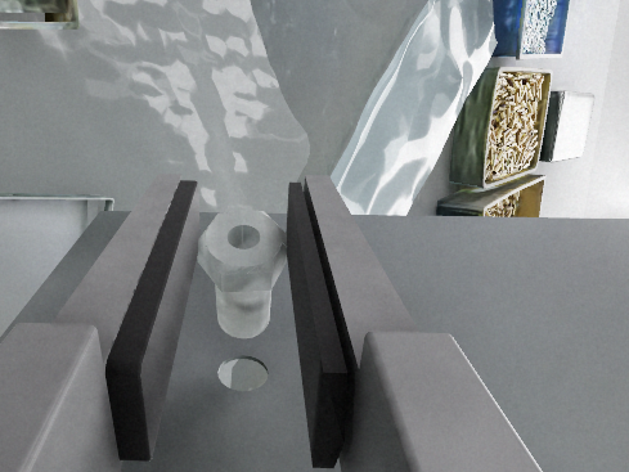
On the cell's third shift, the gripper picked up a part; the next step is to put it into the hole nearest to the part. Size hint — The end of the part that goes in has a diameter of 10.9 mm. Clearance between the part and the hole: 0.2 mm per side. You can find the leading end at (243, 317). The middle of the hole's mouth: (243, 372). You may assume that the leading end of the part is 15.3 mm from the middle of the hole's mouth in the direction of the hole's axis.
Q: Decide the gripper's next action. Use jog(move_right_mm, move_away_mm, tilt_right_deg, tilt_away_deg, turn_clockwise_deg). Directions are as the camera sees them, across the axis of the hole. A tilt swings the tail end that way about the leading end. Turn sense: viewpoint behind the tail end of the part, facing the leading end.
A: jog(0.0, 0.2, 0, 21, 0)
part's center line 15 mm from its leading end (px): (243, 273)
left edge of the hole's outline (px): (217, 372)
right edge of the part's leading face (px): (269, 317)
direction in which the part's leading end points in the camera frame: [0.02, 0.70, 0.71]
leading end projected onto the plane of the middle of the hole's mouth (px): (243, 373)
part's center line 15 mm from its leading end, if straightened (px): (243, 255)
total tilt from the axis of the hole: 21°
